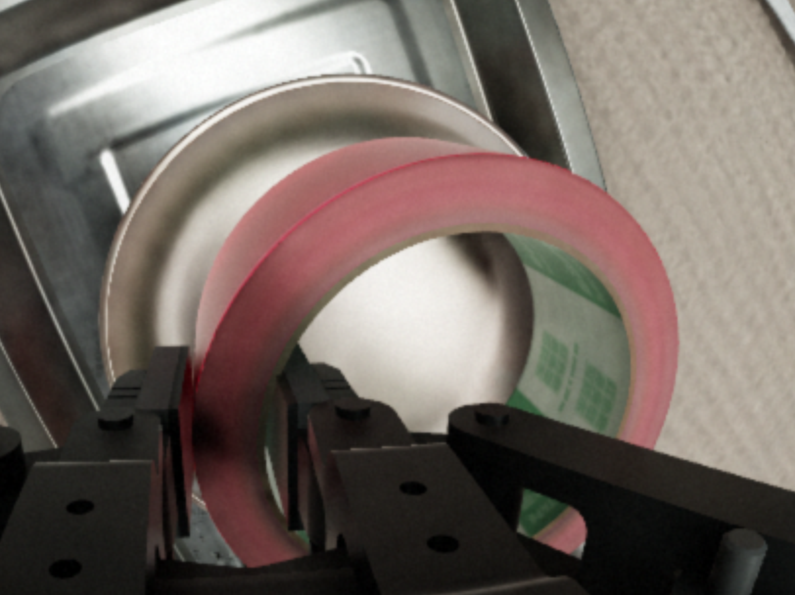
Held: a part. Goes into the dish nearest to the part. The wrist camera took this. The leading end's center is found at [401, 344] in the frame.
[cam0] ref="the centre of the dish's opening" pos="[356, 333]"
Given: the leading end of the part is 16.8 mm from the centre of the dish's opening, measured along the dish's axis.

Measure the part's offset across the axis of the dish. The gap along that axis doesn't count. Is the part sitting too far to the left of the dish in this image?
No

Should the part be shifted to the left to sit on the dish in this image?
Yes

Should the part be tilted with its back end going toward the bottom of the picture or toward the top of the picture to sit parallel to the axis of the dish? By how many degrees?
5° up

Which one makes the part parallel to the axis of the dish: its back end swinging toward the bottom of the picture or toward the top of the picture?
up

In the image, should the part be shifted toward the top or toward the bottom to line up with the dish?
Toward the bottom

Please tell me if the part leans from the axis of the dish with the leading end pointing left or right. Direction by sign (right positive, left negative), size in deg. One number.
-2

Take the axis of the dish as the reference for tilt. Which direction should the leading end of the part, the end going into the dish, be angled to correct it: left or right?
right

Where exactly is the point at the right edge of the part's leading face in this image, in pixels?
[575, 333]

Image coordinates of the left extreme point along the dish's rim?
[108, 341]

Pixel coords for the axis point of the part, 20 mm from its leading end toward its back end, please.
[427, 378]

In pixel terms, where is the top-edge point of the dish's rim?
[358, 83]

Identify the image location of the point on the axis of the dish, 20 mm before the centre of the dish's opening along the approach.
[372, 357]

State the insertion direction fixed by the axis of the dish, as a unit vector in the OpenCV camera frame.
[-0.13, -0.22, 0.97]

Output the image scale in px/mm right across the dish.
3.6

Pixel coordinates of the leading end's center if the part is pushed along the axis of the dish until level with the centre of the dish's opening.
[385, 326]
